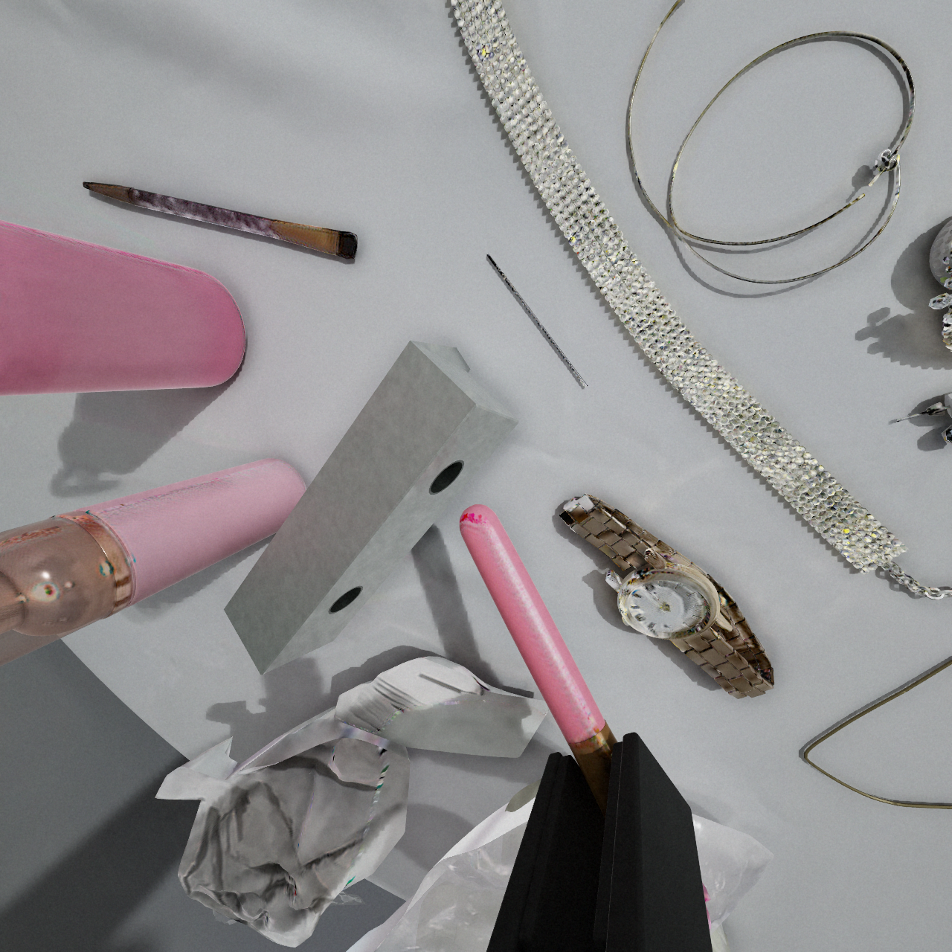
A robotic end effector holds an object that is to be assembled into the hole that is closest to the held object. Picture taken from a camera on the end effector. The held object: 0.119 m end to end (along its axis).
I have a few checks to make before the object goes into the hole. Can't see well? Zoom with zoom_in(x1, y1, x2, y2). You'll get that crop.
zoom_in(350, 370, 640, 660)
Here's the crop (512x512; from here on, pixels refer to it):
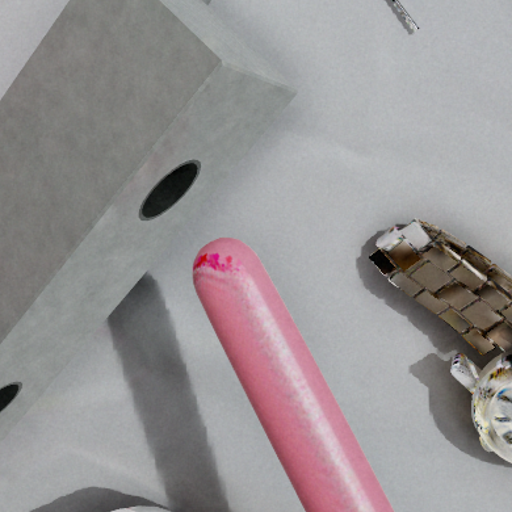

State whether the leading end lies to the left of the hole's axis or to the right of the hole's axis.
Left

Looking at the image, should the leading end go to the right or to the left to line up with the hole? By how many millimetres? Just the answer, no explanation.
0.9 mm right

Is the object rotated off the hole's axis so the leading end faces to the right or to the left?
Right

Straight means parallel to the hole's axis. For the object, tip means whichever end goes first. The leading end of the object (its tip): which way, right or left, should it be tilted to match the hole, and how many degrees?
Left, 14°

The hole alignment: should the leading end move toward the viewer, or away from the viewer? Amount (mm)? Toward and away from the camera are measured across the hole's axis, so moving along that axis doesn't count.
1.7 mm away

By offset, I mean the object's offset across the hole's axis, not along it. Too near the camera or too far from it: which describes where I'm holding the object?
Too near the camera.

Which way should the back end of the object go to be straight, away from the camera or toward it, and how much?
Toward the camera, 6 degrees.

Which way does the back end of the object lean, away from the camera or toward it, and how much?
Away from the camera, 6 degrees.
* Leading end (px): (210, 242)
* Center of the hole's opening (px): (170, 190)
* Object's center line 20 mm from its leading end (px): (263, 343)
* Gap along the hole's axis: 13.1 mm
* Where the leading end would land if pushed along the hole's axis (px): (164, 191)
